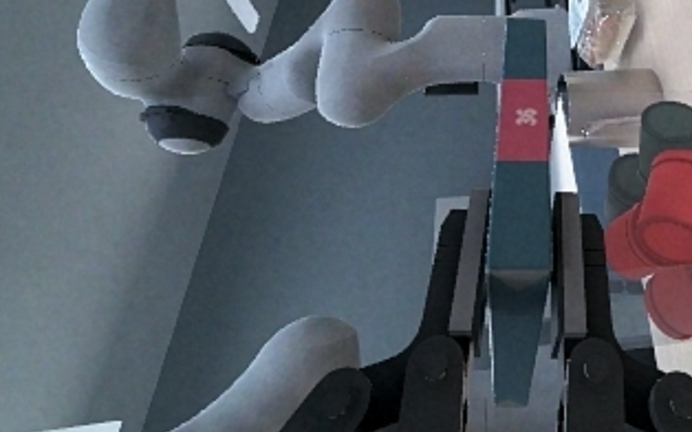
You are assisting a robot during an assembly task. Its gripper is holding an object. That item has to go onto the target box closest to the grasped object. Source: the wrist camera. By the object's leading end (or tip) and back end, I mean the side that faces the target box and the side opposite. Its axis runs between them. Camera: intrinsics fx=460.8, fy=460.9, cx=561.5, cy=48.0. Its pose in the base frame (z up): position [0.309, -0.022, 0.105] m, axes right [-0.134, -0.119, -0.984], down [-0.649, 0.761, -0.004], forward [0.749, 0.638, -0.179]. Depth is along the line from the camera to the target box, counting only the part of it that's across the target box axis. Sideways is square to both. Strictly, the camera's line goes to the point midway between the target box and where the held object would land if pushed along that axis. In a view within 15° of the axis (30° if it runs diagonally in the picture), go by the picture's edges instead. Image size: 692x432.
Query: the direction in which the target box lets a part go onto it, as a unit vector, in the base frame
[0.00, 0.00, -1.00]
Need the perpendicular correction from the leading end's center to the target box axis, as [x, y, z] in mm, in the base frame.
[3.1, 4.5, 0.0]
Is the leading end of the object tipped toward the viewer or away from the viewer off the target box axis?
Toward
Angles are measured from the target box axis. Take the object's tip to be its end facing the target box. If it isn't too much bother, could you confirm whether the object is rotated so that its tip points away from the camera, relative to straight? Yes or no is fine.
No
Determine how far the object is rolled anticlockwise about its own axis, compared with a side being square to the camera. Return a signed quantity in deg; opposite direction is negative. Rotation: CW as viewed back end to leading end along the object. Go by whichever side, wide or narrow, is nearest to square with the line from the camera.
27
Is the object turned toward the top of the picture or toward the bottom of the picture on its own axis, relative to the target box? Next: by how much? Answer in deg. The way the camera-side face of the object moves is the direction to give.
2° down
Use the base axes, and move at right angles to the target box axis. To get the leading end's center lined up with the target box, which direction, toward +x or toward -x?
+x
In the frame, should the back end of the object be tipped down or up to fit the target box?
down
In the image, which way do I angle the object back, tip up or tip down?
Tip up
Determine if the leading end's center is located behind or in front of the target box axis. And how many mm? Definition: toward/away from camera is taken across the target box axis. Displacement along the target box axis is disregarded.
Hard to tell from this view: somewhere between 12.0 mm in front and 12.0 mm behind. A closer look or another angle would help.
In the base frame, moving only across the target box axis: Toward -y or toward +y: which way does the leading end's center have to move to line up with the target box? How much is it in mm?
4.5 mm +y
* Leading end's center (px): (536, 225)
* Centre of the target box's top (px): (560, 222)
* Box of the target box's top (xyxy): [542, 91, 592, 359]
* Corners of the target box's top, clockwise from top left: (559, 91), (592, 272), (561, 359), (542, 194)
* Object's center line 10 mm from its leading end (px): (512, 225)
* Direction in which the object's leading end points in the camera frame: [0.99, 0.04, 0.09]
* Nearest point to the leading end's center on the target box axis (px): (534, 224)
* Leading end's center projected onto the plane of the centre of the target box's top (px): (562, 224)
